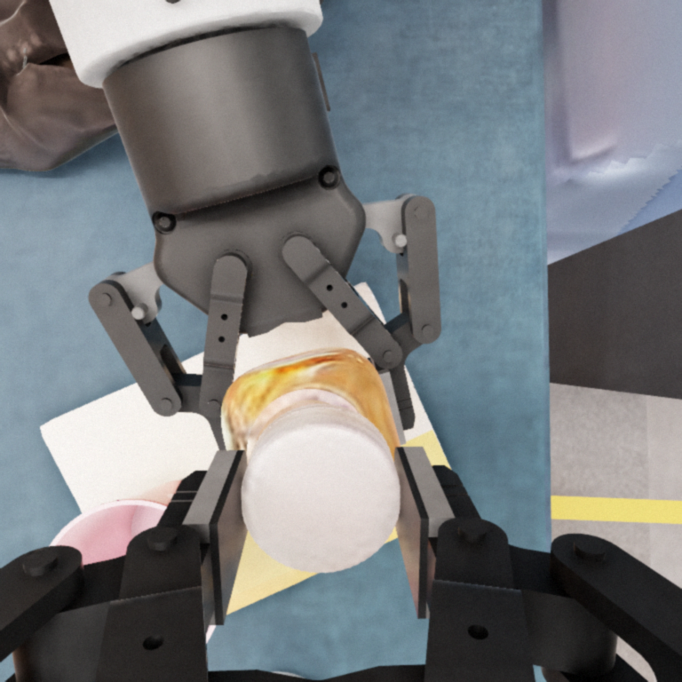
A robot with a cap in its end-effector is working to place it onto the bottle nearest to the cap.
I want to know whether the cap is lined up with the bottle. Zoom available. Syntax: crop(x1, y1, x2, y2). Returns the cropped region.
crop(230, 370, 450, 590)
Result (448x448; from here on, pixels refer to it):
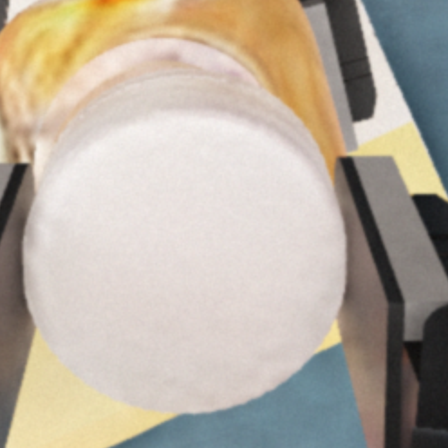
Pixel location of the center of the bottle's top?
(160, 181)
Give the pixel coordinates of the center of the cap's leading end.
(186, 208)
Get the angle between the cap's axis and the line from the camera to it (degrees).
25
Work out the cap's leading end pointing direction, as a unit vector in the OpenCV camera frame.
[-0.03, -0.20, 0.98]
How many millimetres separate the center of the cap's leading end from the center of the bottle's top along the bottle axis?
Can't tell exactly when looking along the axis: about 1 to 18 mm. A side view would help.
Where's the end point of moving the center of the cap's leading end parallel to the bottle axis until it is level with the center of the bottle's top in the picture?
(187, 193)
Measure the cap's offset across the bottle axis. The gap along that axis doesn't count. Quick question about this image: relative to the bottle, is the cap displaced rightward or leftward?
It's displaced rightward.
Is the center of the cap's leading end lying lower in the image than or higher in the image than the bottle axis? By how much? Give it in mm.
2 mm lower
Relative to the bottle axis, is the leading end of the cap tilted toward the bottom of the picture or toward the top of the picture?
Up
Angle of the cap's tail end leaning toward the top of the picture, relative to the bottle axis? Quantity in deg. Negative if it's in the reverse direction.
-13
